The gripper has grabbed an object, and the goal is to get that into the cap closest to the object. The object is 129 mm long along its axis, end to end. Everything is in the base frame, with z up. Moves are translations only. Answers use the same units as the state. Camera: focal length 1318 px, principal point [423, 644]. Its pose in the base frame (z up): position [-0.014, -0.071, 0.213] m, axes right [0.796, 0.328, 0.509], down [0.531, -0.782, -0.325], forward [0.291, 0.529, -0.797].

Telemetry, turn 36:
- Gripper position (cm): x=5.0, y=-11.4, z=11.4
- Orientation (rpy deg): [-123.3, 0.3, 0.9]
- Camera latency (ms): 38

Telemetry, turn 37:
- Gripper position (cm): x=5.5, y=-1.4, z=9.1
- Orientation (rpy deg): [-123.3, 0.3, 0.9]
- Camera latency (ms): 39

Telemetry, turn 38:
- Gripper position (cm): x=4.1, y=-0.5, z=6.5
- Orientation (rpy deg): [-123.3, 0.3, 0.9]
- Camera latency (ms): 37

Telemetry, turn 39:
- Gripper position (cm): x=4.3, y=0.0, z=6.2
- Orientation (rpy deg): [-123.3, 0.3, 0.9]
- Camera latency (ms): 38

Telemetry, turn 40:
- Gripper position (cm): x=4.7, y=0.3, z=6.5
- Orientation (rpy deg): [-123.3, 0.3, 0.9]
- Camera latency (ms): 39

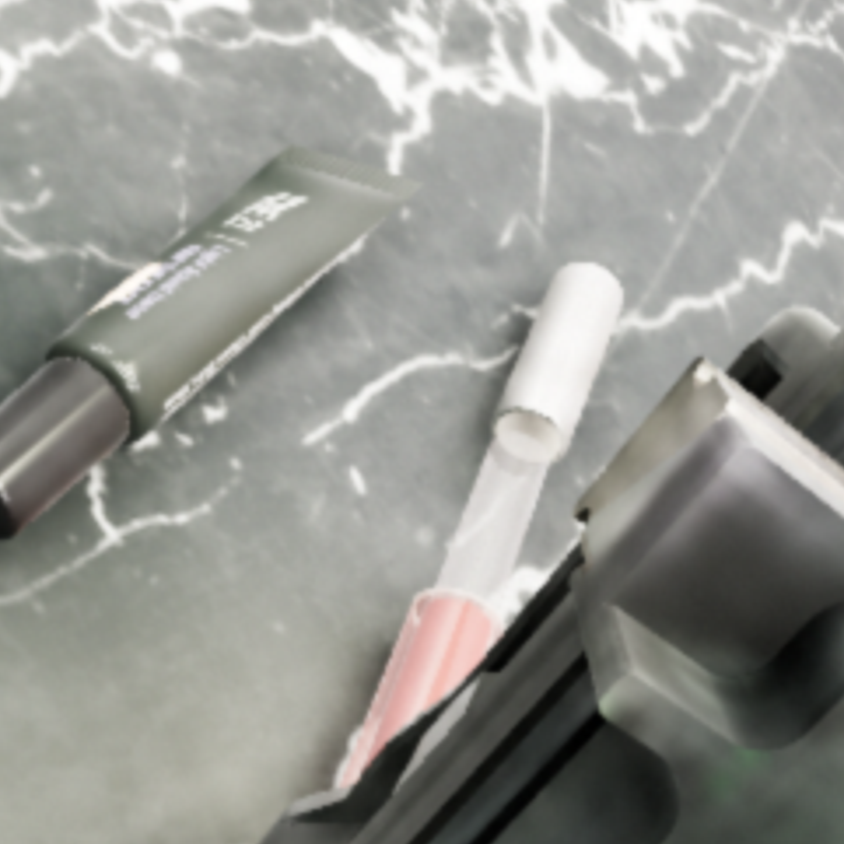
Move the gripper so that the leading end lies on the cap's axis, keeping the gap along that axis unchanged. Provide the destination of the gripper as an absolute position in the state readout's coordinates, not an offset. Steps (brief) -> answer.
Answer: Now at x=4.7, y=0.3, z=6.5
Move by x=0.1, y=0.0, z=-0.2
x: 4.7 + 0.1 = 4.8
y: 0.3 + 0.0 = 0.3
z: 6.5 - 0.2 = 6.3
Final answer: x=4.8, y=0.3, z=6.3
